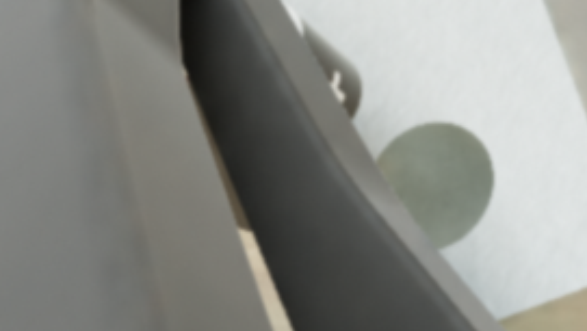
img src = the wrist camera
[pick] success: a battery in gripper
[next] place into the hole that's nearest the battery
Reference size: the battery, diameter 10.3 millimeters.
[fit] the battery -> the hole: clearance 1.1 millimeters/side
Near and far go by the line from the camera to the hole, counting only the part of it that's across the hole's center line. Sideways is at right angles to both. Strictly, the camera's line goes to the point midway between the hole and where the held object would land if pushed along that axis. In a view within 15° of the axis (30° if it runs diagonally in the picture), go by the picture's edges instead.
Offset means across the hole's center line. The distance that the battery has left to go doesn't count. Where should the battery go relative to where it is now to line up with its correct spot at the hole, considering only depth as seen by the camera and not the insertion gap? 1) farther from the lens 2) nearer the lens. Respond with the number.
2
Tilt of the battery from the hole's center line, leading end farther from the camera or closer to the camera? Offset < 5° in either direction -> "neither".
closer
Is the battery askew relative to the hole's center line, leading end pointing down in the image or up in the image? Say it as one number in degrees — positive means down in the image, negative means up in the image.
0.0
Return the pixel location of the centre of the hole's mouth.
(428, 185)
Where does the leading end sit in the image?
(324, 110)
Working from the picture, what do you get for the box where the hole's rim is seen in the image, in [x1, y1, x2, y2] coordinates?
[366, 122, 493, 251]
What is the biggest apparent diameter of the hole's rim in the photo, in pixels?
137
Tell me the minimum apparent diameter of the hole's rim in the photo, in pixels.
119
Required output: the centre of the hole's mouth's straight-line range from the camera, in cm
13.9 cm
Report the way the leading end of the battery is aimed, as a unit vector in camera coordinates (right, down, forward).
[0.63, 0.50, 0.60]
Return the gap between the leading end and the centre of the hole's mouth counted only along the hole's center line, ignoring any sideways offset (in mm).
8
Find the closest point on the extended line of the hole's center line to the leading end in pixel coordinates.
(392, 156)
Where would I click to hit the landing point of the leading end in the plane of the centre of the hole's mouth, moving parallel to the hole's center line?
(362, 140)
